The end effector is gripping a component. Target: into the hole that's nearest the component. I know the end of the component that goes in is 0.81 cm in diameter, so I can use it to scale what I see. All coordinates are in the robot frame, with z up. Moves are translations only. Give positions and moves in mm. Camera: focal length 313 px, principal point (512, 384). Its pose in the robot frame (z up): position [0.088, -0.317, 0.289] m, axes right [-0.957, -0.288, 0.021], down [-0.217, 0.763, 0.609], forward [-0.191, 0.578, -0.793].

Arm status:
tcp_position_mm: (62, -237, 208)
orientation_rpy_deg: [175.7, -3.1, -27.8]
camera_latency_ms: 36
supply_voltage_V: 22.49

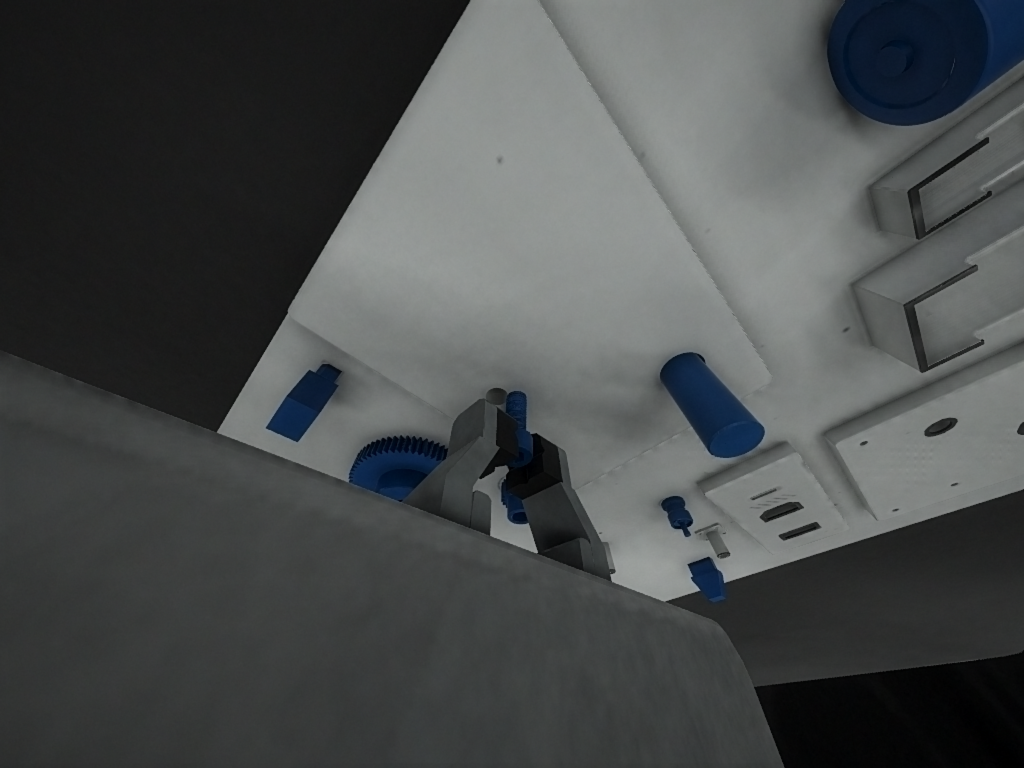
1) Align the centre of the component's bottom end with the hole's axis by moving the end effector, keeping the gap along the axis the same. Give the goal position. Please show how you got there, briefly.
Now at (62, -237, 208)
Move by (8, 2, 0)
x: 62 + 8 = 70
y: -237 + 2 = -235
z: 208 + 0 = 208
Final answer: (70, -235, 208)
